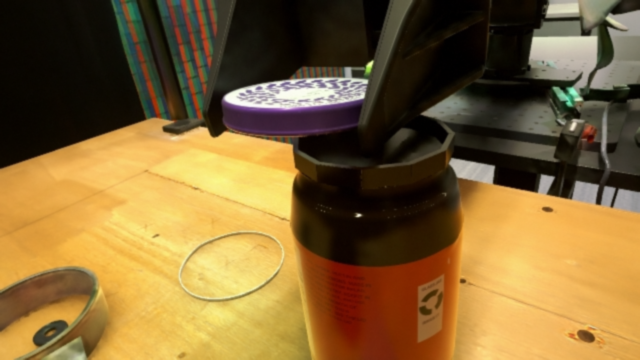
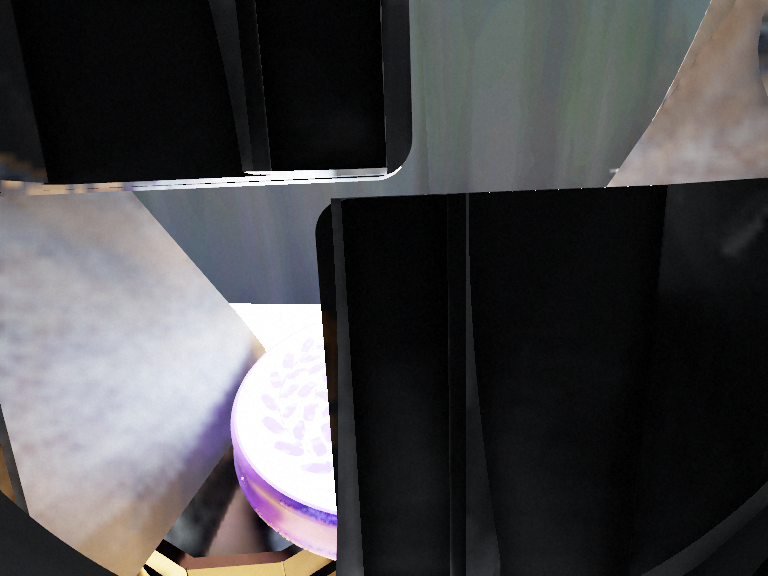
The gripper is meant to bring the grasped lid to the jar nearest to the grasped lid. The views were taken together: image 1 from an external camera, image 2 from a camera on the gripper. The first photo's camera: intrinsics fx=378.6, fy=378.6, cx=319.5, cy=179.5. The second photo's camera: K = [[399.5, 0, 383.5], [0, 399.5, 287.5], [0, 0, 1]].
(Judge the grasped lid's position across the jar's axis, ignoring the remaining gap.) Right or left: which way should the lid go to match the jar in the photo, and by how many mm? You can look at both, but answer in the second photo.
Left, 27 mm
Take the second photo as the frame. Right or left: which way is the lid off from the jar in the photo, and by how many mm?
Right, 27 mm
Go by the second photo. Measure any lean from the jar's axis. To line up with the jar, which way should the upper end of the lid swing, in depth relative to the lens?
Away from the lens
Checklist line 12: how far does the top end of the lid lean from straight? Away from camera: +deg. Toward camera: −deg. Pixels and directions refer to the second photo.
-4.3°
